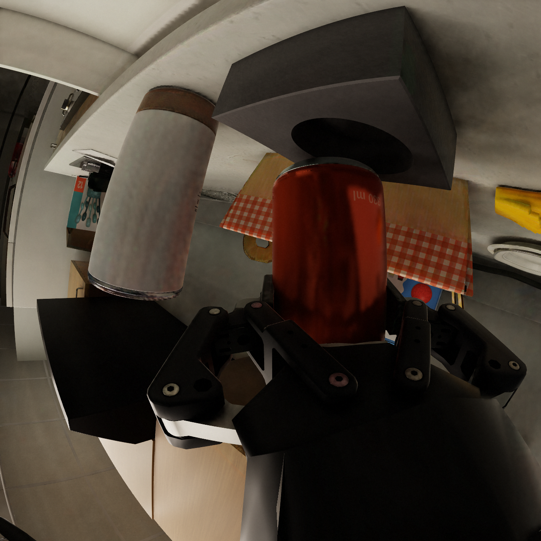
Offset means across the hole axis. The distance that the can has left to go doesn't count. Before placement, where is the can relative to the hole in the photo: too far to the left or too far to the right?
It's too far to the left.
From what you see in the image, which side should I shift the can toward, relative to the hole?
The right
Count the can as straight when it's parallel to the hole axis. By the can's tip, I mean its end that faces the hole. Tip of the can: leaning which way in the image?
Left
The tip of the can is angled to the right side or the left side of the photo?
It is angled to the left side.
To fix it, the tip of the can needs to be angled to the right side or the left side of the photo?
It needs to be angled to the right side.
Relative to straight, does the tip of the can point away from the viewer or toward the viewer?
away
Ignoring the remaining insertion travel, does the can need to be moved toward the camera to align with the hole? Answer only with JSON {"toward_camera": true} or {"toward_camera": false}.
{"toward_camera": true}
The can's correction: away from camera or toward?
Toward the camera.
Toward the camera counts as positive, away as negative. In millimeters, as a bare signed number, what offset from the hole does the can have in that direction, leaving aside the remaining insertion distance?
-19.6
